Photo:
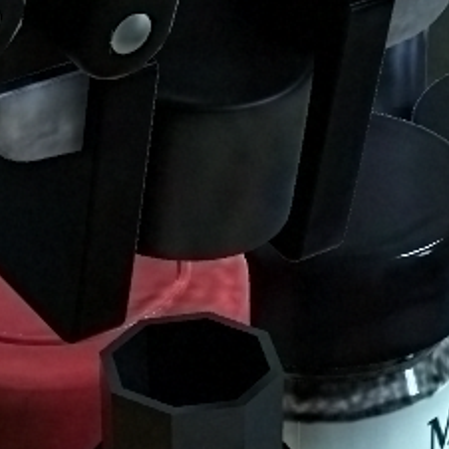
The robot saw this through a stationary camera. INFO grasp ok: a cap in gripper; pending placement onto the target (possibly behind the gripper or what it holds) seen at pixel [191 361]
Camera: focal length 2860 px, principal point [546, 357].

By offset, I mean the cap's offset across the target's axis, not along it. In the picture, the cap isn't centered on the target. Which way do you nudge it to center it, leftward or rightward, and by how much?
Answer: Rightward, 1 mm
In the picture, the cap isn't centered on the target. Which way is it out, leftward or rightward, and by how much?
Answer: Leftward, 1 mm
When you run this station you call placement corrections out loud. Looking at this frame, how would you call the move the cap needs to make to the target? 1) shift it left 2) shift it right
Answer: 2
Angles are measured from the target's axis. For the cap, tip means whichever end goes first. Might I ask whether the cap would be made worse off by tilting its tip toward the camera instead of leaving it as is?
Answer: No
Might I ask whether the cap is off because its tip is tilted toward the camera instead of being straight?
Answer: No
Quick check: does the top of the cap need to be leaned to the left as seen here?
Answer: Yes.
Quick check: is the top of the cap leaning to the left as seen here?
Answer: No.
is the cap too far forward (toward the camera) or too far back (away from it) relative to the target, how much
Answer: too far back, 1 mm
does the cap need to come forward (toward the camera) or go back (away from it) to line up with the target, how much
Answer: forward, 1 mm
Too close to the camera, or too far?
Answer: Too far.
